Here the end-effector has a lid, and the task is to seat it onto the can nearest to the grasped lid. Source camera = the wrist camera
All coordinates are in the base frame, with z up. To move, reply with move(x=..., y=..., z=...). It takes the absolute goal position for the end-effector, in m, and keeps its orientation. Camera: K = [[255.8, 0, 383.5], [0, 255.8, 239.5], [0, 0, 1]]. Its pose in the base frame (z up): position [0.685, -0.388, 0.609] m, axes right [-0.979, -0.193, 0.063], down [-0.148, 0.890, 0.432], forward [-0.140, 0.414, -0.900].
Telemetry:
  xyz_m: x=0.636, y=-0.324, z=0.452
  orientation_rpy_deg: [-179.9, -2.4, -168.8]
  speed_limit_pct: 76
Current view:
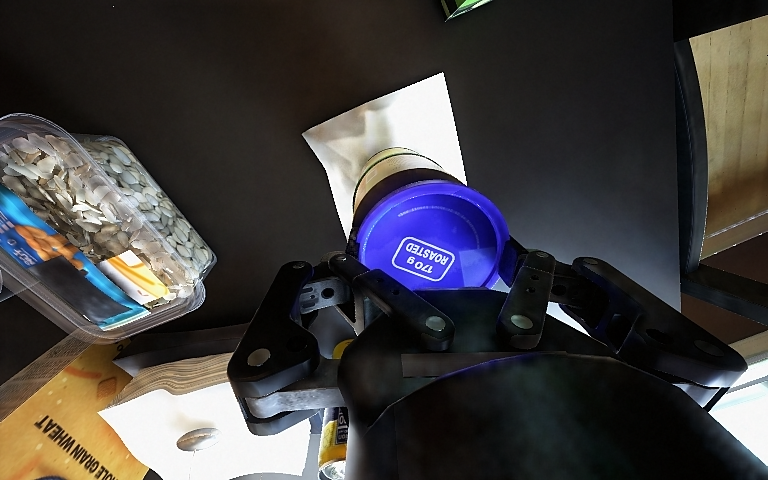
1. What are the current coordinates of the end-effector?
x=0.636, y=-0.324, z=0.452

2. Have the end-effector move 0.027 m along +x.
move(x=0.663, y=-0.324, z=0.452)

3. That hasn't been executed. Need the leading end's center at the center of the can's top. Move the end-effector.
move(x=0.642, y=-0.328, z=0.435)
